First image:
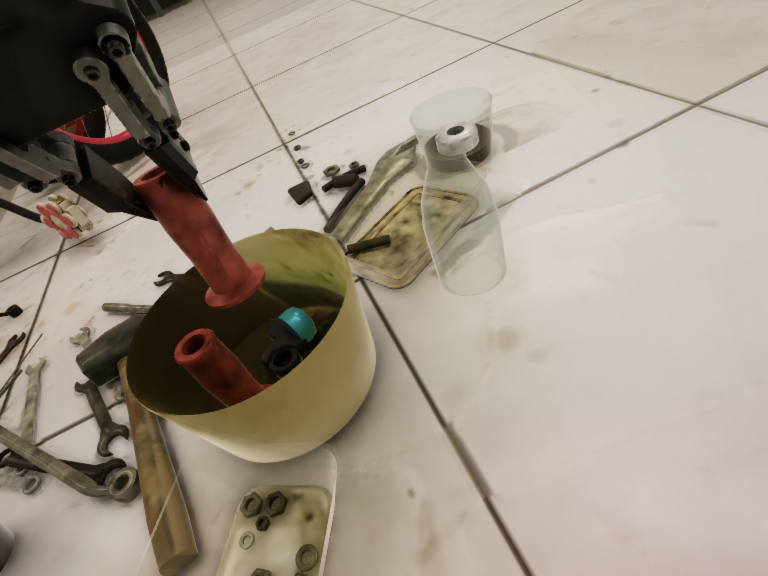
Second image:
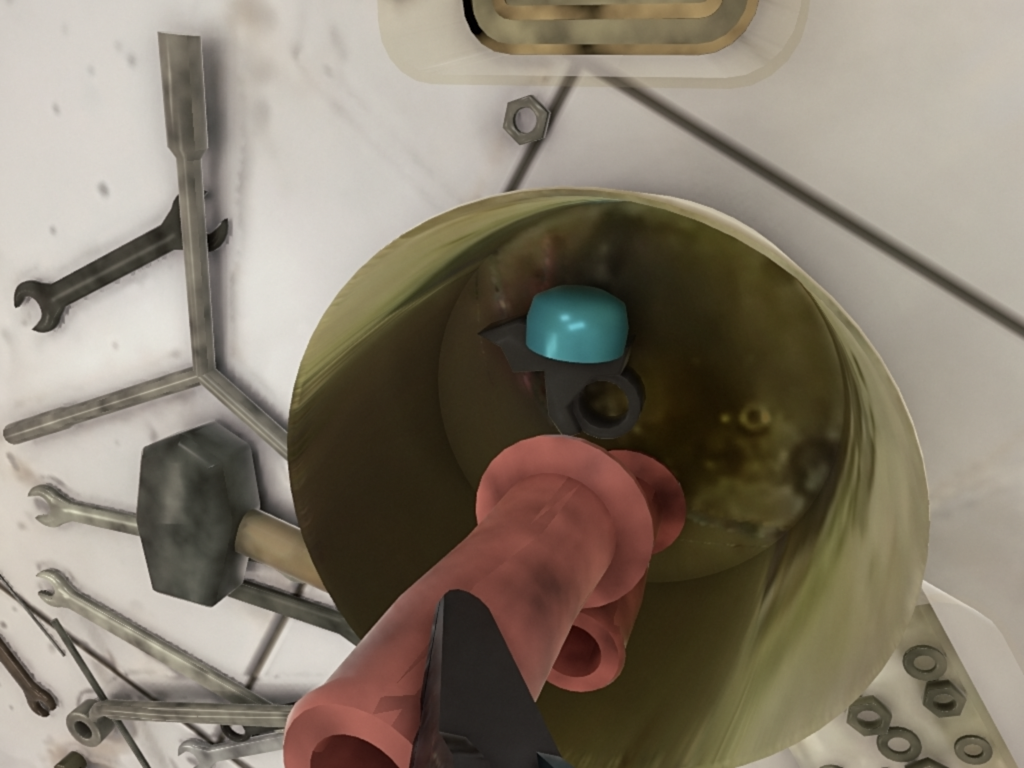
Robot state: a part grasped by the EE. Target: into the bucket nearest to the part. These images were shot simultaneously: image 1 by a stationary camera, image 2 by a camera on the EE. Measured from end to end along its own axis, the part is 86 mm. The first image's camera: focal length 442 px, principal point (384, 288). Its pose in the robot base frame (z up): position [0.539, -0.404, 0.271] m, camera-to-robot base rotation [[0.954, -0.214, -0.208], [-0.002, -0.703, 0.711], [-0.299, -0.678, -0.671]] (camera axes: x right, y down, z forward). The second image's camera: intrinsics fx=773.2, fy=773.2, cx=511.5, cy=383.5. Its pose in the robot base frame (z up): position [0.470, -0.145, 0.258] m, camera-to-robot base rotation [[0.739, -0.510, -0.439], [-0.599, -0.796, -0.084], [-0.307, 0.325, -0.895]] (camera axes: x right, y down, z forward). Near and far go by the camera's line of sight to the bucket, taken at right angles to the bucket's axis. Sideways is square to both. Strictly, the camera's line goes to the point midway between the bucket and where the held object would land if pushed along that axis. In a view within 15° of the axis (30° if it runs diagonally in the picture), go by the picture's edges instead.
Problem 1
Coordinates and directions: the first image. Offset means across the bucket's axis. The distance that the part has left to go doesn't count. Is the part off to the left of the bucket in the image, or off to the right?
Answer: It's off to the right.
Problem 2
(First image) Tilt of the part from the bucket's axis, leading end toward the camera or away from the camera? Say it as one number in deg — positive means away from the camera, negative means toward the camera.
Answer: -5
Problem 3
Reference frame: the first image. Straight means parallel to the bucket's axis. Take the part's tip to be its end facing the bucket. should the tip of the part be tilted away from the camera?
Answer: yes
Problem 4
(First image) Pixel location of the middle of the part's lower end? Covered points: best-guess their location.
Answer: (237, 286)
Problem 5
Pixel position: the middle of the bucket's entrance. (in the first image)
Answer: (237, 307)
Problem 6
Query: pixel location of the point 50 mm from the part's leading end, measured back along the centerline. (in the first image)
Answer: (193, 225)
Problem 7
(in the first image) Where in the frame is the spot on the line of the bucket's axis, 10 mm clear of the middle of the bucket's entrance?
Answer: (229, 297)
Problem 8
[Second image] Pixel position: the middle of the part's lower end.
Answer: (564, 519)
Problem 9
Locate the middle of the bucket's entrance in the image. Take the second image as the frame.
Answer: (568, 518)
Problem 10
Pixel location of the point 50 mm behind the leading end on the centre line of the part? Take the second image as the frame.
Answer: (474, 638)
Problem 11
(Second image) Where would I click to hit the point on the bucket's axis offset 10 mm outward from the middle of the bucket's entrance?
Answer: (559, 537)
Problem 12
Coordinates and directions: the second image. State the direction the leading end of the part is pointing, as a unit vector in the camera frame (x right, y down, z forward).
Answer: [0.38, -0.27, 0.88]
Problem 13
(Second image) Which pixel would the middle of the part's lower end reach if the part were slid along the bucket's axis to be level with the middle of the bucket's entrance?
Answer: (578, 492)
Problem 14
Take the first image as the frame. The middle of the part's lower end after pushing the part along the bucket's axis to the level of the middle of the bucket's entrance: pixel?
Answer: (247, 300)
